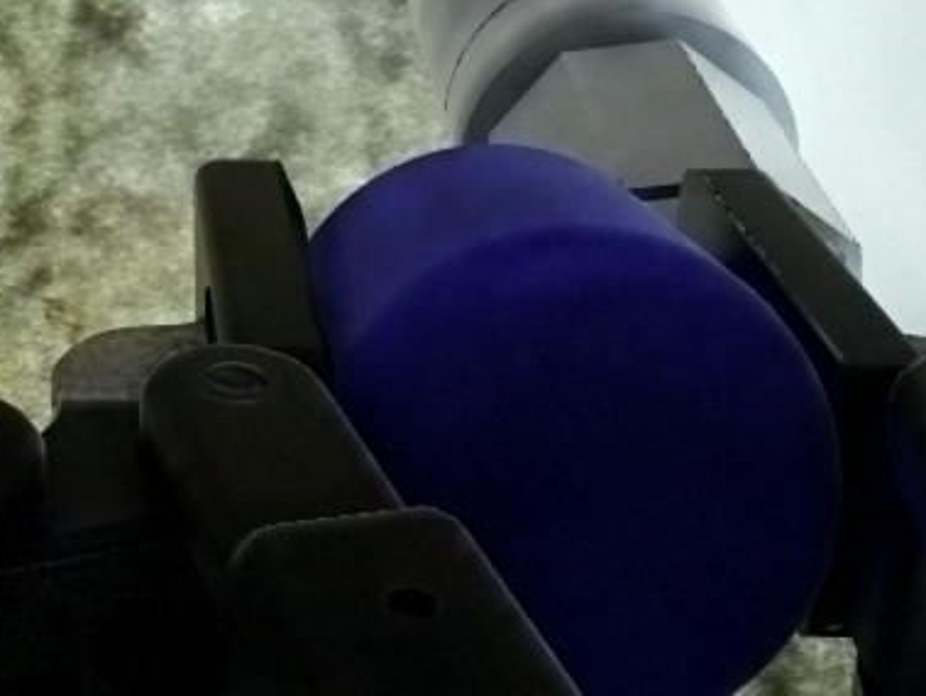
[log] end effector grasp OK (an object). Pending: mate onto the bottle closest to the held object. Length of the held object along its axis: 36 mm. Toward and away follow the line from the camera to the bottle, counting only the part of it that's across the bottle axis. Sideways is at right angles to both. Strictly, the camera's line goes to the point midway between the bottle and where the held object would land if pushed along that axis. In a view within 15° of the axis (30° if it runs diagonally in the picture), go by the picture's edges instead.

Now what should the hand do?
Swing the object's back end 8° left and 12° farther from the camera, pivoting on its leading end. Shift the object 17.8 mm right and 12.4 mm farther from the camera. Then push it straight on.

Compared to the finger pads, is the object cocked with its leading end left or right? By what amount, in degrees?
1° right

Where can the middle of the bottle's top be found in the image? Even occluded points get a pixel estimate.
[701, 325]

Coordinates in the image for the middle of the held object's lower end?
[489, 359]

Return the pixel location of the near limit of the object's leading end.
[405, 161]

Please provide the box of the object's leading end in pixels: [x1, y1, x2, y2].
[270, 144, 708, 570]

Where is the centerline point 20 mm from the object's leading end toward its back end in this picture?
[542, 437]

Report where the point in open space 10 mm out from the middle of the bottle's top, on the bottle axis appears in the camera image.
[729, 383]

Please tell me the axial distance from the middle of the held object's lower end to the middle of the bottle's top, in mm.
14.8

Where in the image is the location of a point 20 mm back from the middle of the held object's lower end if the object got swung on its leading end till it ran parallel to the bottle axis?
[527, 500]

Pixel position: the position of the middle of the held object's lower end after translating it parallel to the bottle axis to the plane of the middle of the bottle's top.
[466, 274]
